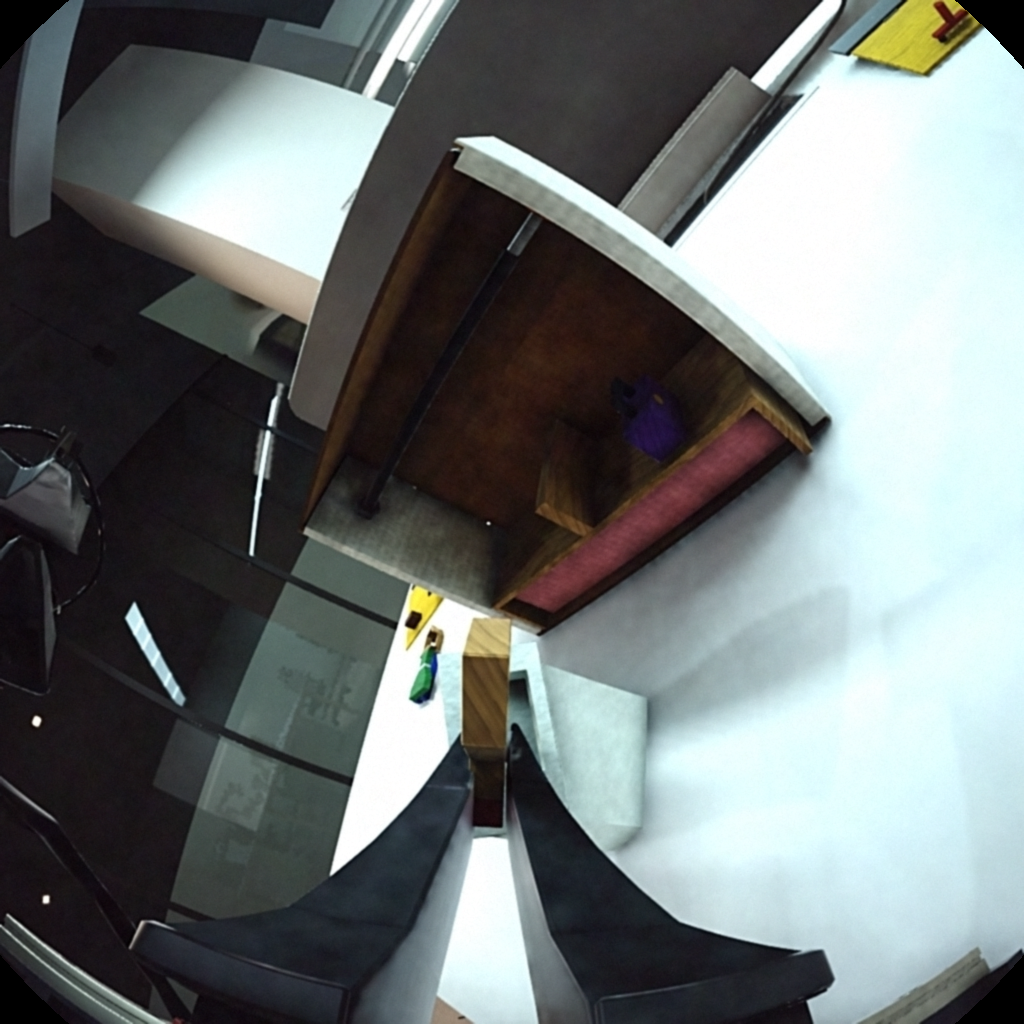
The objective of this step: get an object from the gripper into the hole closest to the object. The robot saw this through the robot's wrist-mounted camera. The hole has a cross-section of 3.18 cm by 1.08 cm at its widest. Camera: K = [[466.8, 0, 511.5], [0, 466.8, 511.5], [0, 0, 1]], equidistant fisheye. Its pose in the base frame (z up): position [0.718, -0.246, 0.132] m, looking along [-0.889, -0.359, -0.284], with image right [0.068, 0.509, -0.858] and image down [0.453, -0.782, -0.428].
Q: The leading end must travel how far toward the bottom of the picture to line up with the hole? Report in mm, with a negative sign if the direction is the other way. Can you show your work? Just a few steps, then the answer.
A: Leading end at x=493, y=735, hole at x=518, y=721
Gap along the axis ≈ 13.8 mm
Pushed straight in, it lands at x=494, y=739
Its miss has a component of 18.3 px toward the bottom of the picture
Scale that way ≈ 3.27 px/mm
Offset = 18.3 / 3.27 = 5.6 mm
Answer: -5.6
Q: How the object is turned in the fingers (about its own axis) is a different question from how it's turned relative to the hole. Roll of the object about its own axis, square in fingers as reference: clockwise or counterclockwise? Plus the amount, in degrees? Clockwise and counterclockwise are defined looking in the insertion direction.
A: clockwise, 1°
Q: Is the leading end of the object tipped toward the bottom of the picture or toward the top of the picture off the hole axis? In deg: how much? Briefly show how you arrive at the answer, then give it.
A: Leading end at x=493, y=735
50 mm back along its center line: x=488, y=680
If it were straight, that would be at x=487, y=704
The difference has a component of 24.0 px toward the top of the picture
At about 5.81 px/mm, that's 24.0 / 5.81 = 4.1 mm
Its rear end leans asin(4.1 / 50) = 5° that way, so its leading end points toward the bottom of the picture
Answer: down, 5°
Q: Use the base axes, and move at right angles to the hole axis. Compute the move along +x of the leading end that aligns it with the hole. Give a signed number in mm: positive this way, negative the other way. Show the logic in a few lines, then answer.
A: Move right ≈ 7.0 mm, along [0.06, 0.50, -0.87]
Move toward the bottom of the picture ≈ -5.6 mm, along [0.87, -0.46, -0.20]
x: 7.0 × 0.06 + -5.6 × 0.87 = -4.5 mm
Answer: -4.5
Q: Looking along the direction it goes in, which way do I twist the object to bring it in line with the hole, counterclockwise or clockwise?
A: Twist it 12° counterclockwise.
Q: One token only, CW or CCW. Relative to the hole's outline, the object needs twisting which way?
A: CCW
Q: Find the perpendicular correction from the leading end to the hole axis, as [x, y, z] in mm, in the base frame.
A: [-4.4, 6.0, -4.9]
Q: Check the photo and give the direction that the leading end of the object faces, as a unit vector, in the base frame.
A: [-0.42, -0.77, -0.47]
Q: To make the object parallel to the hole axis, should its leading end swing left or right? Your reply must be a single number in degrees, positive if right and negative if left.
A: 0
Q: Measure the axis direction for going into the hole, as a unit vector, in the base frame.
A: [-0.50, -0.74, -0.46]
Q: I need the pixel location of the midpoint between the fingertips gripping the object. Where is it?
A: x=492, y=736
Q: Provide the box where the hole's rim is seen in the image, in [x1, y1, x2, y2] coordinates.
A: [492, 668, 545, 776]
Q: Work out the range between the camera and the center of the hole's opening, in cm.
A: 14.2 cm
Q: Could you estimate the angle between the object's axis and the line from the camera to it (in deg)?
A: 11°
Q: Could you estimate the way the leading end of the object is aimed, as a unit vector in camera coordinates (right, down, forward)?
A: [-0.02, 0.62, 0.79]
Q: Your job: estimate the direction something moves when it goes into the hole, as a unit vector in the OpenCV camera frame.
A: [-0.02, 0.55, 0.84]
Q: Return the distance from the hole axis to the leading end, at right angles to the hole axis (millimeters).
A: 8.9 mm
